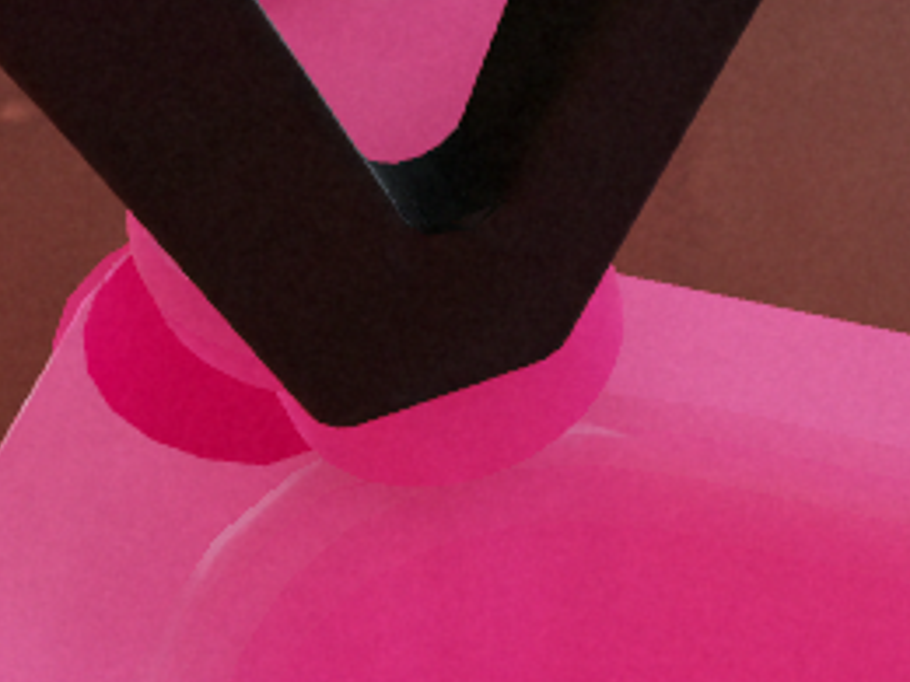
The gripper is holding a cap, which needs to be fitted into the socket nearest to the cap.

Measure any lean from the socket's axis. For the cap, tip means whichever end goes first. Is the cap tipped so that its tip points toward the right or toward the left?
Its tip points toward the right.
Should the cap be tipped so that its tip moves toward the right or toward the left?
Its tip should move toward the left.
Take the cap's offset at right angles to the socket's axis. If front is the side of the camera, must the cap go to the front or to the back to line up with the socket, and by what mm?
To the back, 6 mm.
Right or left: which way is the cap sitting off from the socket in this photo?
right
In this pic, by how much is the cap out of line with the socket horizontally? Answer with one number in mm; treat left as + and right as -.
-11 mm
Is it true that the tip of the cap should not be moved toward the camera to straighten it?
No
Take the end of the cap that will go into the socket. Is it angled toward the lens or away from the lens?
Away from the lens
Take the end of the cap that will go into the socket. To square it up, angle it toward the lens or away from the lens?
Toward the lens
